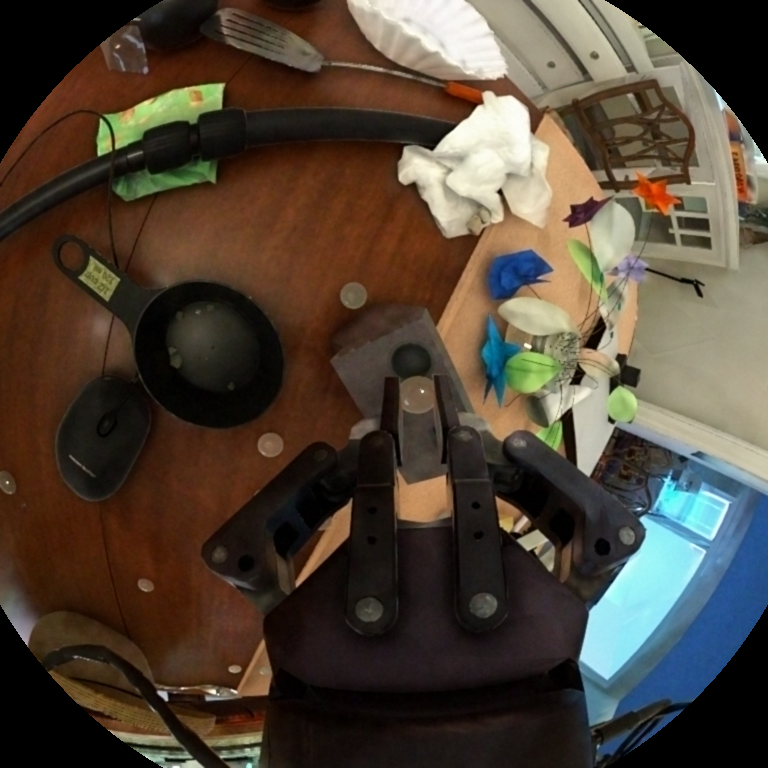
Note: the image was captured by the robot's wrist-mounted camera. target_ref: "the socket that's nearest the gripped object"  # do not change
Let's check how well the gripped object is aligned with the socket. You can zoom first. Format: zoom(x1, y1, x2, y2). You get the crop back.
zoom(360, 330, 470, 440)
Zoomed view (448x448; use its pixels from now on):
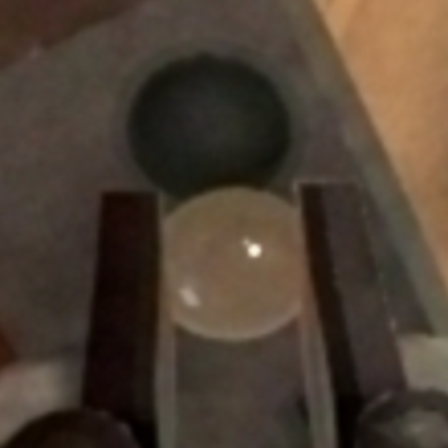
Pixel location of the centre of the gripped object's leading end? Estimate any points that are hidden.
(232, 245)
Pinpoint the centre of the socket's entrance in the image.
(208, 131)
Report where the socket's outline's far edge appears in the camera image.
(188, 203)
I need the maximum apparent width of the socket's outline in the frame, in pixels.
165 px
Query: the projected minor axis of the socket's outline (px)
150 px
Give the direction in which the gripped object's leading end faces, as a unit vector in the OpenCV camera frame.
[0.06, -0.57, 0.82]
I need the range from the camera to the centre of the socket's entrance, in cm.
16.3 cm
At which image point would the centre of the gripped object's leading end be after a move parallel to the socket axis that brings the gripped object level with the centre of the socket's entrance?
(249, 175)
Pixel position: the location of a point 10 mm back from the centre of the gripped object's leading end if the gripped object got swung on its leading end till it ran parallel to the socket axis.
(222, 286)
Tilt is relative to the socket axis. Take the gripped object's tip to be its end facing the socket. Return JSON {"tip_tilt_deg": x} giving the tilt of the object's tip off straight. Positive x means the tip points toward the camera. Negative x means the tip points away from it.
{"tip_tilt_deg": 6}
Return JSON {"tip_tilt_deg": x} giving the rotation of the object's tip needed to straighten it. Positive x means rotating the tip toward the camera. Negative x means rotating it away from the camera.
{"tip_tilt_deg": -6}
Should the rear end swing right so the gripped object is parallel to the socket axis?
No
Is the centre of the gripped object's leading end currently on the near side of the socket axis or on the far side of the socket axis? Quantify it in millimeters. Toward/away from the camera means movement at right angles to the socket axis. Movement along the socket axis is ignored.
Far side, 4.4 mm
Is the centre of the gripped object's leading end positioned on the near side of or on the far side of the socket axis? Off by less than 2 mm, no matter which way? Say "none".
Far side
